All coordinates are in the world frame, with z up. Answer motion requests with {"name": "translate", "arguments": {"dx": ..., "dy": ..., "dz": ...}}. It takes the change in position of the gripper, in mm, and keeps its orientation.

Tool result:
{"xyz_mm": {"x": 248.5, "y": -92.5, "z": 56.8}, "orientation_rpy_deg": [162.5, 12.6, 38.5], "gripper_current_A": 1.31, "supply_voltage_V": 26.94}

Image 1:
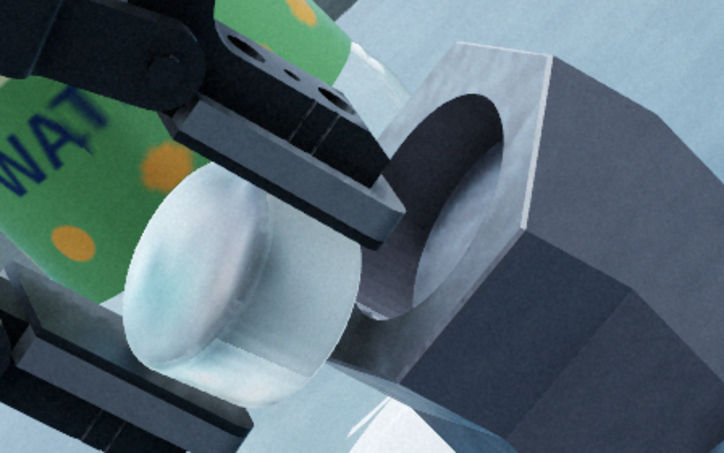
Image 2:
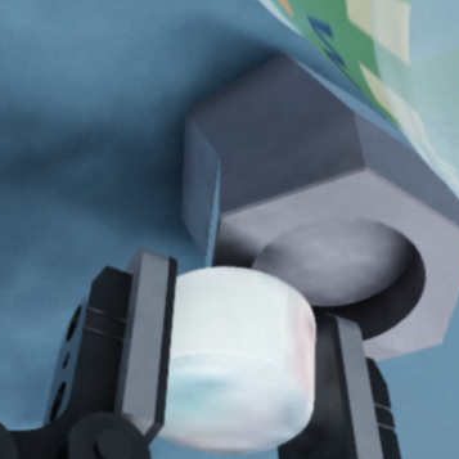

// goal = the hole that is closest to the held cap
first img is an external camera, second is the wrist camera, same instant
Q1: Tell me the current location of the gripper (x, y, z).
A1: {"x": 248.5, "y": -92.5, "z": 56.8}
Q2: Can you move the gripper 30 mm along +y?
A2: {"name": "translate", "arguments": {"dx": 0.0, "dy": 30.0, "dz": 0.0}}
